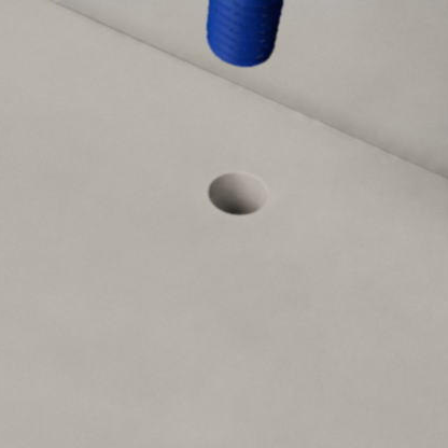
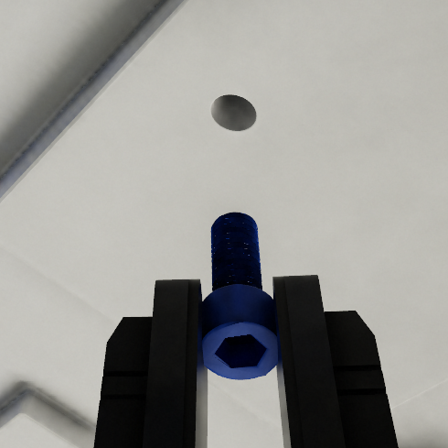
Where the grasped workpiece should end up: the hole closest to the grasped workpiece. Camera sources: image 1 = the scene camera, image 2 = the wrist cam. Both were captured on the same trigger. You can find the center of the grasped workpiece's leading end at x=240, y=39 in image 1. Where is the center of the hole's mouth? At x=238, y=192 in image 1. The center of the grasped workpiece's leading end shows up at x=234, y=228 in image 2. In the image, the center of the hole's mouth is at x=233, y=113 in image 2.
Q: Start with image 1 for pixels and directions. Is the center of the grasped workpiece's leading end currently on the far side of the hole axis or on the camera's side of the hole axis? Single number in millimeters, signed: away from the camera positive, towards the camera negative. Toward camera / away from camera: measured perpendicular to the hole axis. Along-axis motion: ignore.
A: -5.9

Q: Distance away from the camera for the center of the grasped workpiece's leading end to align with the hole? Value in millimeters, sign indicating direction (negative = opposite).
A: 5.9

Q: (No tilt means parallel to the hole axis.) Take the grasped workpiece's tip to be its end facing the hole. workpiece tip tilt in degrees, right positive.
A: -7

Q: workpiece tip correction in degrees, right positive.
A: 7
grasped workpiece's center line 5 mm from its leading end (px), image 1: x=245, y=7
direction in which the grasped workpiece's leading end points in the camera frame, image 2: [0.05, -0.51, 0.86]

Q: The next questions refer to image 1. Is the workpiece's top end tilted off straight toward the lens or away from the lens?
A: Toward the lens, 12 degrees.

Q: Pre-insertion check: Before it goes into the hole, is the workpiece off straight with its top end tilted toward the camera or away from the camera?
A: Its top end is tilted 12° toward the camera.

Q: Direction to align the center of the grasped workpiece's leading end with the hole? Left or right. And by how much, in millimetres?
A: 0.6 mm left
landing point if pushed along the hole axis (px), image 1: x=243, y=220
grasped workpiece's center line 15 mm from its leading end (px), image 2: x=237, y=290
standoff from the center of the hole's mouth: 30.7 mm
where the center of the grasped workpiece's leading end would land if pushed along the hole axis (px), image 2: x=263, y=117
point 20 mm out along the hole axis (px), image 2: x=213, y=181
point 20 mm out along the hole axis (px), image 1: x=236, y=83

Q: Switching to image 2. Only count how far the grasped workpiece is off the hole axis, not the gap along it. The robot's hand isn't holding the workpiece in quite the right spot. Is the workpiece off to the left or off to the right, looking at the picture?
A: It's off to the right.

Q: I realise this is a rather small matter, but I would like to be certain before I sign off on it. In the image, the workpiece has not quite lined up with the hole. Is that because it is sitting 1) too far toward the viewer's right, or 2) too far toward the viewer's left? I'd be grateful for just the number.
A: 1

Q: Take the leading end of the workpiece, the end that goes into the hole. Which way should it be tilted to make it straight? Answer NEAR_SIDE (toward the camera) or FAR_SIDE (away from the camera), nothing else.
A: NEAR_SIDE
